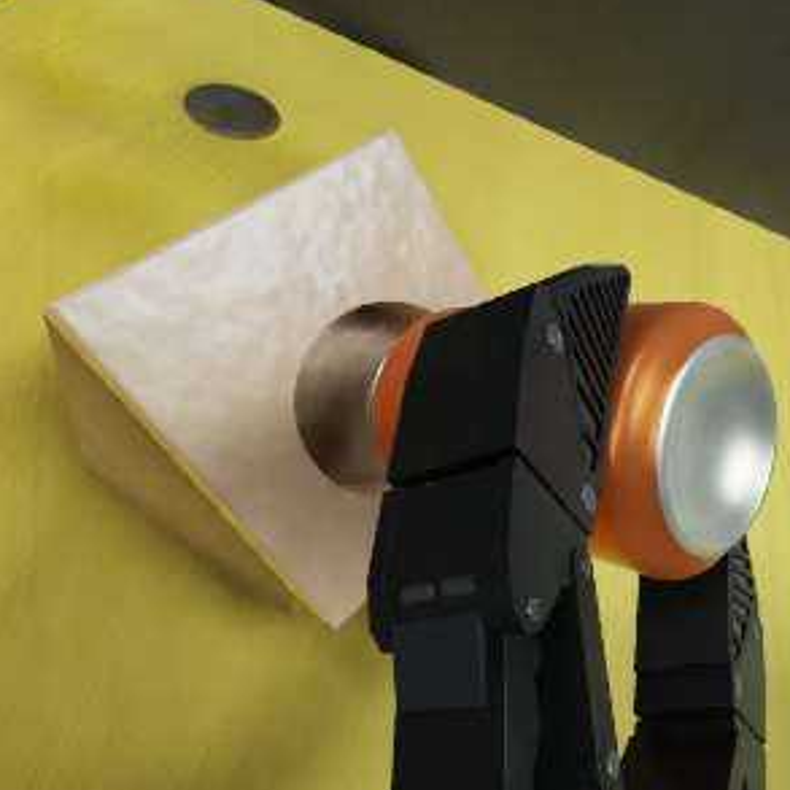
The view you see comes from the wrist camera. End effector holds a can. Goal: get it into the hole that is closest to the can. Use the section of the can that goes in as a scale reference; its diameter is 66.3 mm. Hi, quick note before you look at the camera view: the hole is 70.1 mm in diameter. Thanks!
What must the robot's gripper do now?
Tilt the can's rear end 7° closer to the camera, pivoting on its leading end. Move the can 8.1 mm closer to the camera. Then slide it straight in.

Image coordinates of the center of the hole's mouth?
(396, 400)

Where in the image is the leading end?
(436, 404)

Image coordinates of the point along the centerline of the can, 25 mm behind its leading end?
(481, 410)

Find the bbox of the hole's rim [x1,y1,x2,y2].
[294, 301, 480, 498]

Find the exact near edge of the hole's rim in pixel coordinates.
(294, 387)

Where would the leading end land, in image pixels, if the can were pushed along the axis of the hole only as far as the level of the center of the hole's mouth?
(417, 401)
